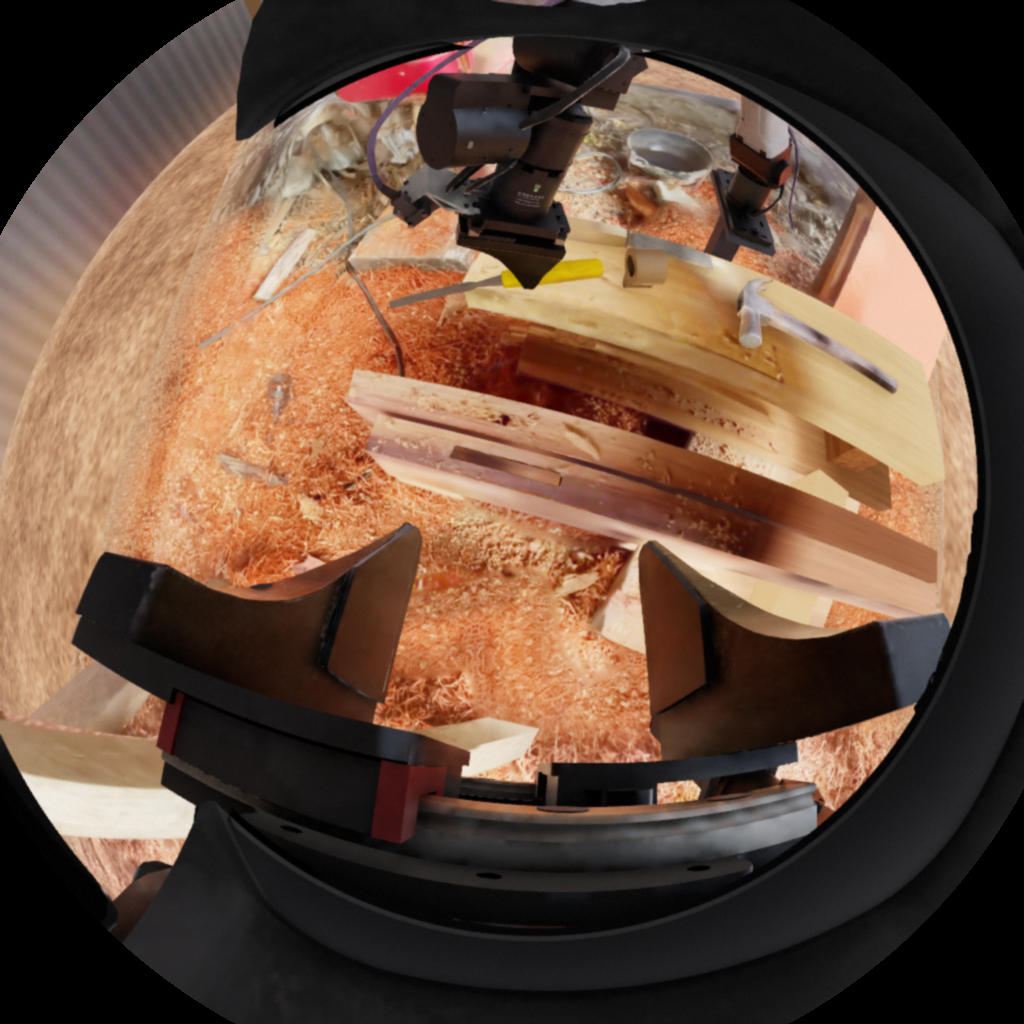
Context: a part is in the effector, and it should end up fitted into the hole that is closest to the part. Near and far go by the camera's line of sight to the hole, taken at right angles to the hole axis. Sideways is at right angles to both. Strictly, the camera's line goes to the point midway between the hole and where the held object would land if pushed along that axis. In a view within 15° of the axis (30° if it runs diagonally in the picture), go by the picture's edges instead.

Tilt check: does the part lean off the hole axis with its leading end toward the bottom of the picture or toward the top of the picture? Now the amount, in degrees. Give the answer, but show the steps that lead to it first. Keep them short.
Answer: Leading end at [602, 267]
50 mm back along its center line: [558, 272]
If it were straight, that would be at [558, 269]
The difference has a component of 2.5 px toward the bottom of the picture
At about 0.86 px/mm, that's 2.5 / 0.86 = 2.9 mm
Its tail end leans asin(2.9 / 50) = 3° that way, so its leading end points toward the top of the picture
Answer: 3 degrees up
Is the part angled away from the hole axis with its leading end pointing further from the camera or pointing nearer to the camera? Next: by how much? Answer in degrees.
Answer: 3 degrees nearer
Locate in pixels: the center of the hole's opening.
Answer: [630, 266]
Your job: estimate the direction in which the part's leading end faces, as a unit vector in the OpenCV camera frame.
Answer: [0.99, -0.14, -0.10]
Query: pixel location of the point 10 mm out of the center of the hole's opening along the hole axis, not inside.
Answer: [622, 266]
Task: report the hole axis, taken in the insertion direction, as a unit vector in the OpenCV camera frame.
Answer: [0.99, -0.12, -0.02]
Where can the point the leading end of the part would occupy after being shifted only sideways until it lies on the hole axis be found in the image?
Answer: [603, 266]
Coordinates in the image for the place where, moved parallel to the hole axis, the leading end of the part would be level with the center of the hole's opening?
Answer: [630, 267]
